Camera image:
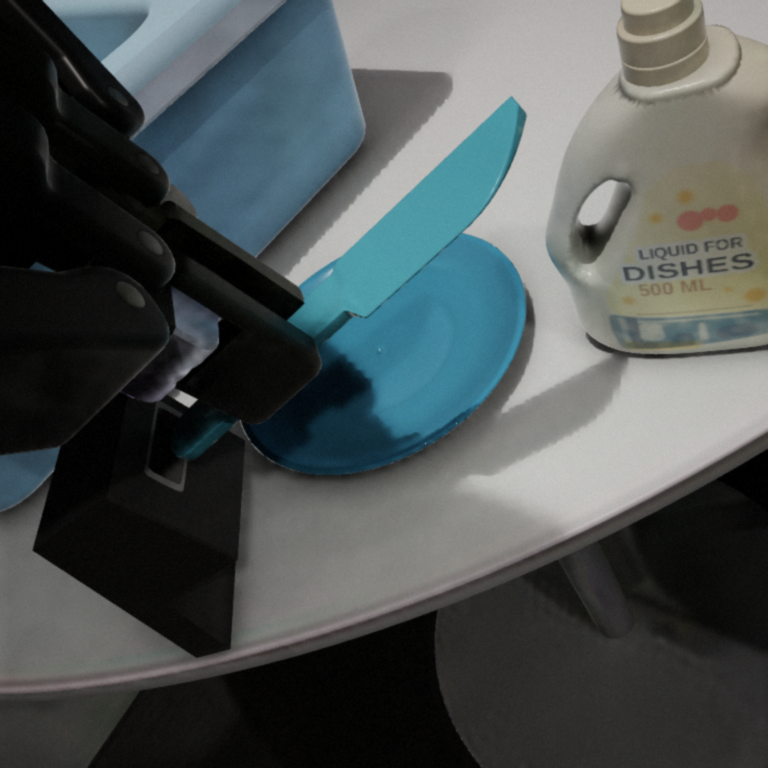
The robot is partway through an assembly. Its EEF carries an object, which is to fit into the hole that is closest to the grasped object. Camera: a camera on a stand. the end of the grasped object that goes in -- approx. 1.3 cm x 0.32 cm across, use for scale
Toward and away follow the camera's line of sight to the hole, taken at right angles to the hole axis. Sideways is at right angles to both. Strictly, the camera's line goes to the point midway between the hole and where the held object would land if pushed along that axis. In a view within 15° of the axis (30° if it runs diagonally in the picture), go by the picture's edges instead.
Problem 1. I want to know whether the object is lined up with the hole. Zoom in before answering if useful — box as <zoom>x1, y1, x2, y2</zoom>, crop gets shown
<zoom>120, 390, 270, 540</zoom>
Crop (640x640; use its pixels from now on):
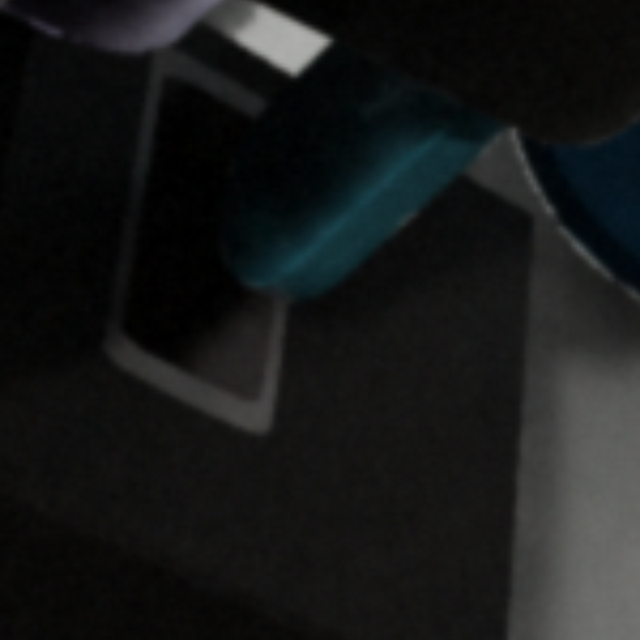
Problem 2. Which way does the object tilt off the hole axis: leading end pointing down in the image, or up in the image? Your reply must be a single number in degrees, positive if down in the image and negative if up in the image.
+6
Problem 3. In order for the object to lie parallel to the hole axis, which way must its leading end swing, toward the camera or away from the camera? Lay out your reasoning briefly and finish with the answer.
Leading end at (237, 251)
10 mm back along its center line: (357, 139)
If it were straight, that would be at (358, 163)
The difference has a component of 15.9 px away from the camera
At about 12.11 px/mm, that's 15.9 / 12.11 = 1.3 mm
Its back end leans asin(1.3 / 10) = 7° that way, so its leading end points toward the camera
=> Away
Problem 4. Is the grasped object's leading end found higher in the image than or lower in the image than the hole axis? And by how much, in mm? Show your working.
Leading end at (237, 251), hole at (211, 235)
Gap along the axis ≈ 1.4 mm
Pushed straight in, it lands at (220, 263)
Its miss has a component of 28.2 px down in the image
Scale that way ≈ 18.71 px/mm
Offset = 28.2 / 18.71 = 1.5 mm
=> 1.5 mm lower
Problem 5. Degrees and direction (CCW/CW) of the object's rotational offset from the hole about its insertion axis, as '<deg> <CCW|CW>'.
5 CCW
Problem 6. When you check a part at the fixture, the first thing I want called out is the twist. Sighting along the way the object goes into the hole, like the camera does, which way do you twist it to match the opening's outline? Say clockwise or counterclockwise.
clockwise
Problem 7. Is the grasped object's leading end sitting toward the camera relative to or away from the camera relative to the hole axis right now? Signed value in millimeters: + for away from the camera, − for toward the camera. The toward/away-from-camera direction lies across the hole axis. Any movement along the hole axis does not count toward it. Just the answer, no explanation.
-0.8
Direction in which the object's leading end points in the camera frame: [-0.72, 0.61, 0.32]
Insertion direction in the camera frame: [-0.75, 0.50, 0.44]
